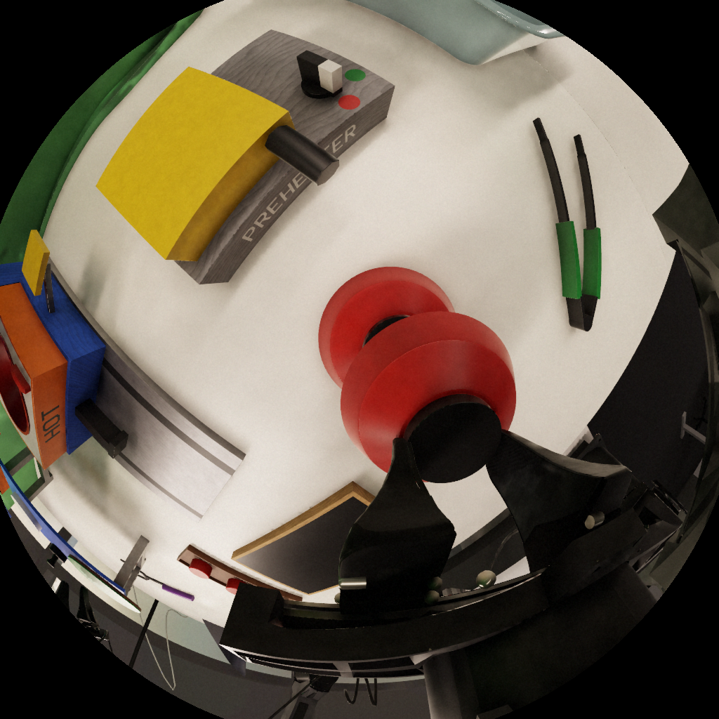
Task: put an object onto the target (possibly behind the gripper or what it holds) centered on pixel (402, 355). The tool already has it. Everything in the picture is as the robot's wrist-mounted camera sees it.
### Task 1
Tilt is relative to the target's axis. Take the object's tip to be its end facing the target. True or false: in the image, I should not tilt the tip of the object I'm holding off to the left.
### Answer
False
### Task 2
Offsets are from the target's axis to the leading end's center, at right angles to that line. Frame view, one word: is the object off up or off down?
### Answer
down
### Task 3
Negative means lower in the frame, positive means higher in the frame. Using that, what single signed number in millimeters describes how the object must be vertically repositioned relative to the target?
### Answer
+24.2 mm
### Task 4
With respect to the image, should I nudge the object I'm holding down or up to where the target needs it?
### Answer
up
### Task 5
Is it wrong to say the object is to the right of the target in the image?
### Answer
No
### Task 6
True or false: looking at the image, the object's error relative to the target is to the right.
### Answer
True
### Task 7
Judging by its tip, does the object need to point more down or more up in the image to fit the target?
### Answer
down
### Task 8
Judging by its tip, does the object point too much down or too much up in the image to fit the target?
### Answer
up
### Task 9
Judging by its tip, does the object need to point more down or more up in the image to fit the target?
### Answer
down
